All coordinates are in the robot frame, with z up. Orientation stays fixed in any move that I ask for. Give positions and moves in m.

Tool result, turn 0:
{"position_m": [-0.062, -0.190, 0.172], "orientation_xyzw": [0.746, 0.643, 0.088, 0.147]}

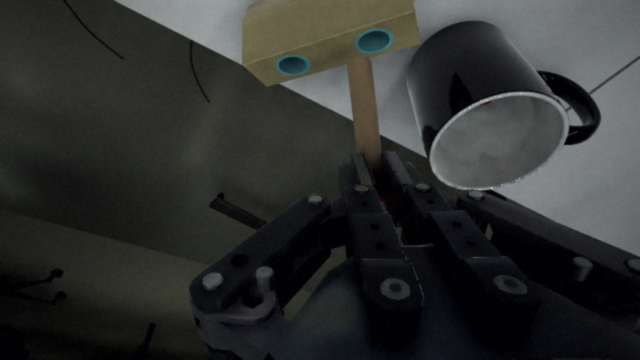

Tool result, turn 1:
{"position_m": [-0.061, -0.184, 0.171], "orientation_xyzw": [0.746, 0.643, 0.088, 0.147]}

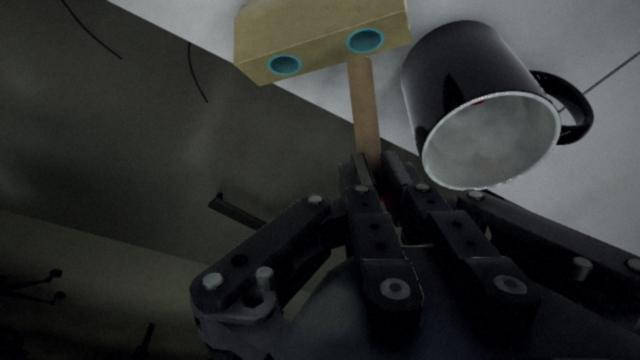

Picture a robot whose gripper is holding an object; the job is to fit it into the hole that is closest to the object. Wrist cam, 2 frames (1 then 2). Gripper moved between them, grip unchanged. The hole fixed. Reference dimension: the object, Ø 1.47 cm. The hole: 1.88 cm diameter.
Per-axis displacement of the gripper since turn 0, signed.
[0.001, 0.006, -0.001]
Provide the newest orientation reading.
[0.746, 0.643, 0.088, 0.147]
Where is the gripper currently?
[-0.061, -0.184, 0.171]
